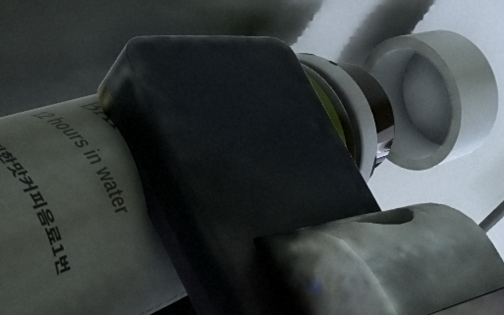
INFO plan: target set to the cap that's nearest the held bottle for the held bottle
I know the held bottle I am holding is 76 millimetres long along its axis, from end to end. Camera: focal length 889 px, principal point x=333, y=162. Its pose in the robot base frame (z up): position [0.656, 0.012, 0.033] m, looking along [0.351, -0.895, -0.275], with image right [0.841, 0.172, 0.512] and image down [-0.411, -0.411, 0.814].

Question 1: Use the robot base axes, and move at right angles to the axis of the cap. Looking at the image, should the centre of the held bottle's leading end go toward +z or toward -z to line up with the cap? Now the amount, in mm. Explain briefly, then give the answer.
Move toward the bottom of the picture ≈ 0.3 mm, along [-0.16, -0.39, 0.91]
Move further from the camera ≈ 3.1 mm, along [-0.35, -0.84, -0.42]
z: 0.3 × 0.91 + 3.1 × -0.42 = -1.0 mm
Answer: -z, 1.0 mm
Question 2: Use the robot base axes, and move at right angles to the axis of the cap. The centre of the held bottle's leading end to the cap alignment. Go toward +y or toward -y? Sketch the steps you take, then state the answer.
Move toward the bottom of the picture ≈ 0.3 mm, along [-0.16, -0.39, 0.91]
Move further from the camera ≈ 3.1 mm, along [-0.35, -0.84, -0.42]
y: 0.3 × -0.39 + 3.1 × -0.84 = -2.7 mm
Answer: -y
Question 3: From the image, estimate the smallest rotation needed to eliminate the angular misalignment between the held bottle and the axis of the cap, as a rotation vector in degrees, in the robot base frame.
[-3, -6, 6]
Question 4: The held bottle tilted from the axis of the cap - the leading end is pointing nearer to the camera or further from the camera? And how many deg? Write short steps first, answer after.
If it were straight, the held bottle would be seen about 46° from end-on
It's seen about 38° from end-on
Its back end leans 46 - 38 = 8° nearer to the camera, so its leading end points further from the camera
Answer: Further, 8°
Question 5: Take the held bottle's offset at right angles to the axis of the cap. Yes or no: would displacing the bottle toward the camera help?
No
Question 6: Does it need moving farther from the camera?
Yes.
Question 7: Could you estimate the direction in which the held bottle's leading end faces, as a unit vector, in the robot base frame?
[0.87, -0.48, -0.12]
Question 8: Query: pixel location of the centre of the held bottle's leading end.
x=347, y=118
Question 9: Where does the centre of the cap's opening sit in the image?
x=406, y=104
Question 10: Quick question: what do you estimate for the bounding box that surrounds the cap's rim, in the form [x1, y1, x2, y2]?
[366, 48, 451, 158]
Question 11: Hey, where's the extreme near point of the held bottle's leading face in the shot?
x=393, y=105
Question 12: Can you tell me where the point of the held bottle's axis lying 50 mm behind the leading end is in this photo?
x=61, y=226
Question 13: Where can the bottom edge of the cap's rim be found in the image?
x=421, y=158
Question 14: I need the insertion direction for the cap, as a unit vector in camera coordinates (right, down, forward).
[0.71, -0.22, 0.67]
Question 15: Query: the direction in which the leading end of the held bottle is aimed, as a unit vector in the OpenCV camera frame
[0.59, -0.26, 0.77]
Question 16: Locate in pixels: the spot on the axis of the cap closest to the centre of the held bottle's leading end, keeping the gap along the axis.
x=334, y=124
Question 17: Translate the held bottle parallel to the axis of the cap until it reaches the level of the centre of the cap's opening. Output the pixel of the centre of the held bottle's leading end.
x=420, y=98
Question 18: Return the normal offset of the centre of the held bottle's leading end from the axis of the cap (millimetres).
3.1 mm
